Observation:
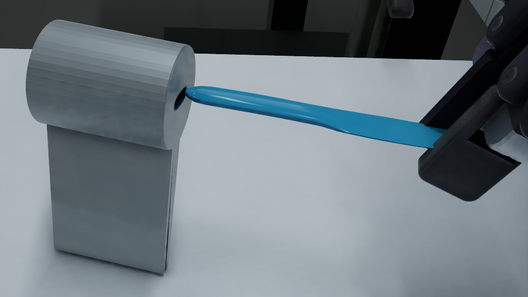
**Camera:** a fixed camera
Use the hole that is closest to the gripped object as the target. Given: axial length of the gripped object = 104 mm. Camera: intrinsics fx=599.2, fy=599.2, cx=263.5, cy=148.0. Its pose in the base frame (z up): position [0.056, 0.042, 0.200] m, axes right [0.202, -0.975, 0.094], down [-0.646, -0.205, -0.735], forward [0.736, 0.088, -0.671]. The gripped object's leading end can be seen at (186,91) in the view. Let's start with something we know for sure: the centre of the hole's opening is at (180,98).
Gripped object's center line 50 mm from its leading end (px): (336,118)
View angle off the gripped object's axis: 75.6°
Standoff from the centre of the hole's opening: 3 mm
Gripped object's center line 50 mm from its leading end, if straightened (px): (335,122)
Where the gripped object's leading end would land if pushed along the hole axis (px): (178,90)

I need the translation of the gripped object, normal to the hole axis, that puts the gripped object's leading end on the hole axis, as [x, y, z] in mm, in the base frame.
[1.9, 0.0, -4.8]

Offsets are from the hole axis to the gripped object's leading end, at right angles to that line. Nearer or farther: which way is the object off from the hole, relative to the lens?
Nearer

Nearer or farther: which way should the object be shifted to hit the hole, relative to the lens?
Farther

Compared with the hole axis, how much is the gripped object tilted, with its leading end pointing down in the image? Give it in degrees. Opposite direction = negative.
1.3

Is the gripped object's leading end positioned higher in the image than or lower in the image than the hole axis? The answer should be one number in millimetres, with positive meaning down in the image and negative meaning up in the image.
-3

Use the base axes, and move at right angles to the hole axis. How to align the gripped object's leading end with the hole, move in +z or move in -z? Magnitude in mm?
-z, 5 mm

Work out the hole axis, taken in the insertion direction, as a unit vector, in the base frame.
[0.00, 1.00, 0.00]

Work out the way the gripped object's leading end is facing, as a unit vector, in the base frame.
[0.00, 1.00, -0.03]
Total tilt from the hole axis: 1.7°
